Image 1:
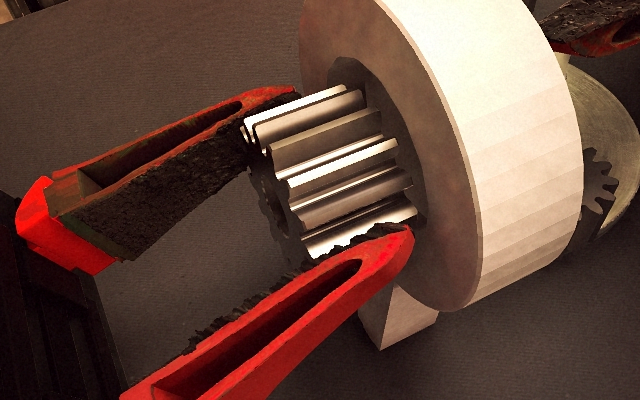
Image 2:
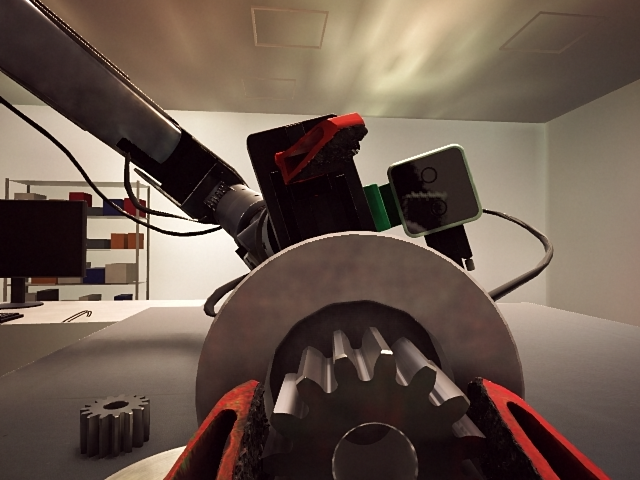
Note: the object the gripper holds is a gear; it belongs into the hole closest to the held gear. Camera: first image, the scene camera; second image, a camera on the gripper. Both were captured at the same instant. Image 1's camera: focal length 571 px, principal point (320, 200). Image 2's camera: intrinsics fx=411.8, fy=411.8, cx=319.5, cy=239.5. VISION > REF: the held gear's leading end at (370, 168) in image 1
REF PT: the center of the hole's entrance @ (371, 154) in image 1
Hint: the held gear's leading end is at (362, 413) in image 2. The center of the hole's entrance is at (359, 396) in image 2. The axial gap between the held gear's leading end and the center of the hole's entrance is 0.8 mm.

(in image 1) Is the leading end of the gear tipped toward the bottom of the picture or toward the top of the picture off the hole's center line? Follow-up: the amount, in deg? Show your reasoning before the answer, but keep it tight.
Leading end at (370, 168)
20 mm back along its center line: (295, 198)
If it were straight, that would be at (295, 199)
The difference has a component of 0.8 px toward the top of the picture
At about 4.28 px/mm, that's 0.8 / 4.28 = 0.2 mm
Its tail end leans asin(0.2 / 20) = 1° that way, so its leading end points toward the bottom of the picture
So: down, 1 degree

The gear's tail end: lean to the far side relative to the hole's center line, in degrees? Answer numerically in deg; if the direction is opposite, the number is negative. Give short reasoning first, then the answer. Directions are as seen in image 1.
If it were straight, the gear would be seen about 70° from end-on
It's seen about 69° from end-on
Its tail end leans 70 - 69 = 1° to the near side, so its leading end points to the far side
So: -1

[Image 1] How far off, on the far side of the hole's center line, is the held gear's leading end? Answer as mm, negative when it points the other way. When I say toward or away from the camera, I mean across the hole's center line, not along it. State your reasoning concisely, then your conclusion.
Image 1: leading end at (370, 168), hole at (371, 154)
Image 2: leading end at (362, 413), hole at (359, 396)
Let g be the gap along the axis, d the offset away from image 1's camera, and s the offset downward in image 1
s ≈ 3.1 mm
In image 1 it looks 1.5 mm out along the axis: 0.93 g + 0.36 d = 1.5
In image 2 it looks 0.0 mm across the axis (right is positive): -0.78 d + 0.62 s = 0.0
Solving: g = 0.7 mm, d = 2.5 mm
So: 2.5

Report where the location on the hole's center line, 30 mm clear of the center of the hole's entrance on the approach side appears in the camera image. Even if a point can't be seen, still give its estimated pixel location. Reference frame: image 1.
(255, 201)

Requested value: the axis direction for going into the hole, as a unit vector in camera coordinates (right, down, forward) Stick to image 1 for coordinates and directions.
[0.89, -0.38, 0.25]

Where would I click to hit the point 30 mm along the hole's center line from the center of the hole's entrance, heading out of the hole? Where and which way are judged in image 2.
(372, 458)

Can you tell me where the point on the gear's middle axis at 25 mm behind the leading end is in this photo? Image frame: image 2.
(374, 465)

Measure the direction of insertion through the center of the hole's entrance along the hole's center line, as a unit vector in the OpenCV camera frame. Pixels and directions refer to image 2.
[0.02, 0.02, 1.00]

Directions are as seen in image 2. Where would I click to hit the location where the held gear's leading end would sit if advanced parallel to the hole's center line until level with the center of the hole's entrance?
(362, 411)

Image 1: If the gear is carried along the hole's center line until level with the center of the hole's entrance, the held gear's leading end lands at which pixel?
(373, 167)

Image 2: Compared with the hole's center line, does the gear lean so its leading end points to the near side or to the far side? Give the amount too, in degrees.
far side, 1 degree

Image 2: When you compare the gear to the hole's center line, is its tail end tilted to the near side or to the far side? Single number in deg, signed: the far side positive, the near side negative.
-1
